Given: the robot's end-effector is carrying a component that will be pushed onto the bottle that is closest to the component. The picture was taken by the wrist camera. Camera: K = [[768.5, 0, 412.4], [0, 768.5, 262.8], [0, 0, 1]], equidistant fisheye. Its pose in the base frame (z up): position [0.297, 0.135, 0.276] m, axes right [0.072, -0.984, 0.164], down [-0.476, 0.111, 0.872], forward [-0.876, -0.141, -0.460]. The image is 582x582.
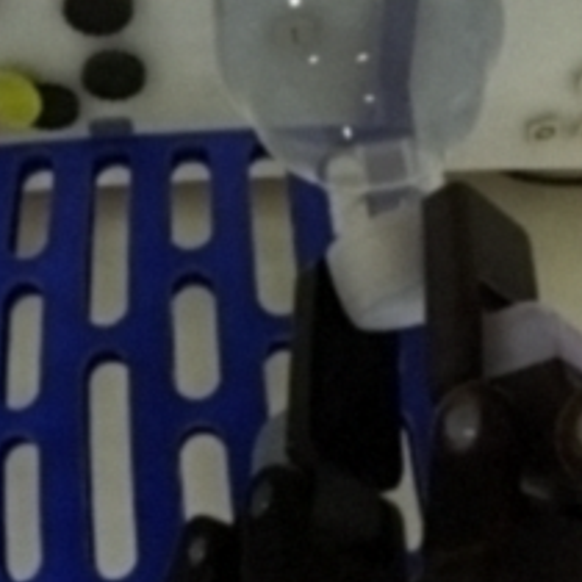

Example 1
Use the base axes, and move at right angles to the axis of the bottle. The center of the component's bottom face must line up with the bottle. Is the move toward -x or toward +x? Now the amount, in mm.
-x, 0.5 mm
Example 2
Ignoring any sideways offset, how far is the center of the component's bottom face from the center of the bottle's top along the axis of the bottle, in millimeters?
5.2 mm
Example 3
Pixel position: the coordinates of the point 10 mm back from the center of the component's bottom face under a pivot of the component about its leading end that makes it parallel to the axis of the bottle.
(411, 287)
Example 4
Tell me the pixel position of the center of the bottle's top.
(389, 216)
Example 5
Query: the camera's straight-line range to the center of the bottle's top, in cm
14.1 cm
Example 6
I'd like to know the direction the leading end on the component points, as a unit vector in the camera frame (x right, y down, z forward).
[-0.27, -0.91, 0.32]
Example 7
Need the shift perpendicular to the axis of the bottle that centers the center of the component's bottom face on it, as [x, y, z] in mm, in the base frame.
[-0.5, 1.5, 0.0]
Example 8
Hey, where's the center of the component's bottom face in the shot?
(402, 238)
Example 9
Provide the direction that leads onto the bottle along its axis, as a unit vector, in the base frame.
[0.00, 0.00, -1.00]
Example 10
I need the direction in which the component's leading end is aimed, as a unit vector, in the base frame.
[0.13, 0.12, -0.98]
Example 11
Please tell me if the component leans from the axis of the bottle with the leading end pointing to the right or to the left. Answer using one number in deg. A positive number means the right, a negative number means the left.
-6
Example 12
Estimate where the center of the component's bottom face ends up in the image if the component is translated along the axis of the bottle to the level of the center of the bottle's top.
(397, 213)
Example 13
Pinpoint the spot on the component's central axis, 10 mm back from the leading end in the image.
(417, 289)
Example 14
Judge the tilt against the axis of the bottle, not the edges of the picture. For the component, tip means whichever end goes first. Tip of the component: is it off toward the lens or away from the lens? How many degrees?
Toward the lens, 9°
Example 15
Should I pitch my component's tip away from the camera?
Yes.
